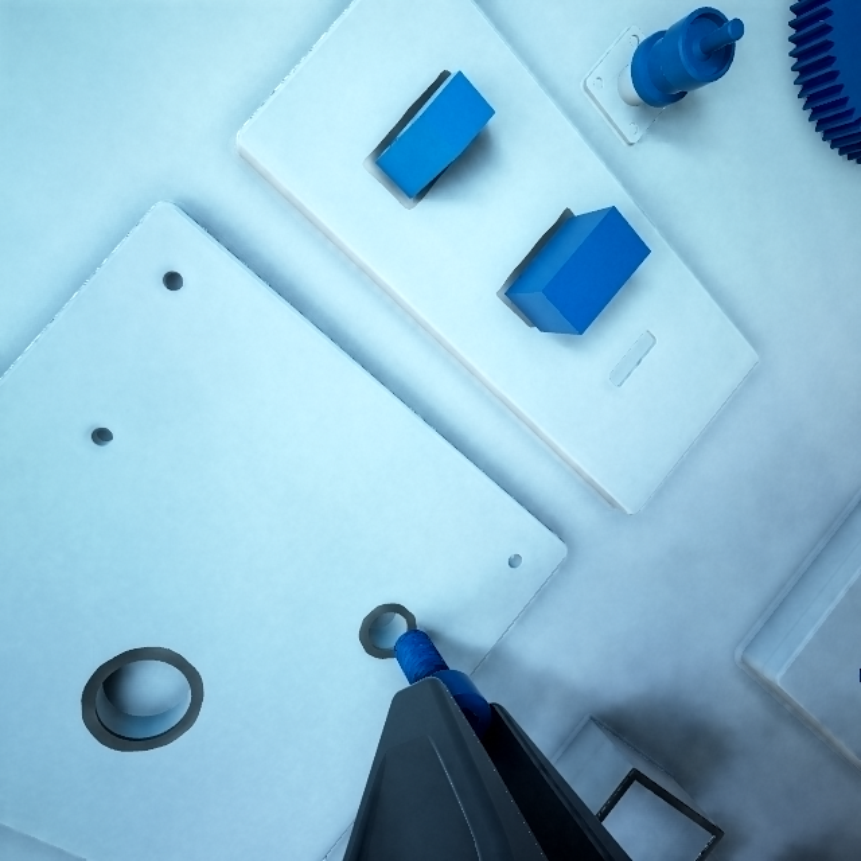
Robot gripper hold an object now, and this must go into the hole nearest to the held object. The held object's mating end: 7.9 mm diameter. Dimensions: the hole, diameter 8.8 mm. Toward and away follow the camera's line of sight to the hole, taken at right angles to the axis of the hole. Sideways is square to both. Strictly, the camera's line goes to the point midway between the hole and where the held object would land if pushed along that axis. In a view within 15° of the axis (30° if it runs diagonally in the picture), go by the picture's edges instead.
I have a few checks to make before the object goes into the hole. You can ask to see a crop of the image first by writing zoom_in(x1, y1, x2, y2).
zoom_in(340, 560, 480, 700)
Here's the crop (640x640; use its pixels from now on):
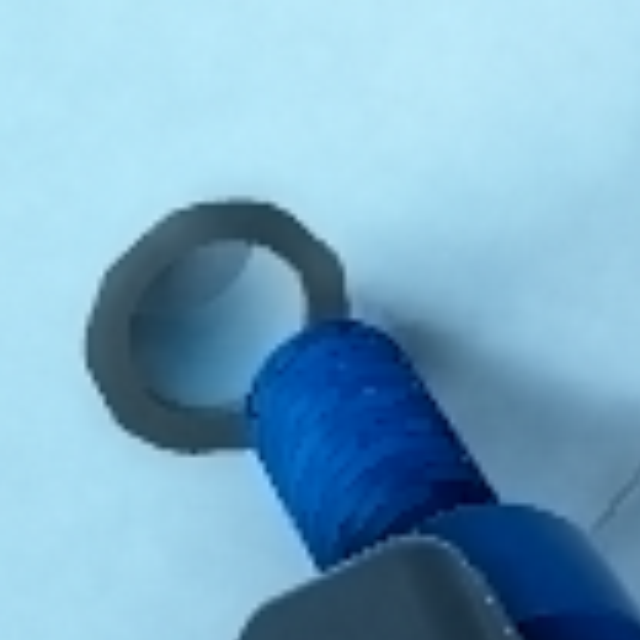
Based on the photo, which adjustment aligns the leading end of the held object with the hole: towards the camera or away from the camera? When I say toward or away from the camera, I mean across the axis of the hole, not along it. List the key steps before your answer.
Leading end at (325, 395), hole at (219, 329)
Gap along the axis ≈ 4.8 mm
Pushed straight in, it lands at (298, 344)
Its miss has a component of 52.8 px away from the camera
Scale that way ≈ 18.6 px/mm
Offset = 52.8 / 18.6 = 2.8 mm
So: Towards
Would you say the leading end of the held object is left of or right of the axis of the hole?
Right
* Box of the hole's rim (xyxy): [127, 241, 309, 416]
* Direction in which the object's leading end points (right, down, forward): [-0.32, -0.17, 0.93]
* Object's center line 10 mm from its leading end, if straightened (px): (389, 513)
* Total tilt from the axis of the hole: 1 deg
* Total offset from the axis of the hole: 4.1 mm
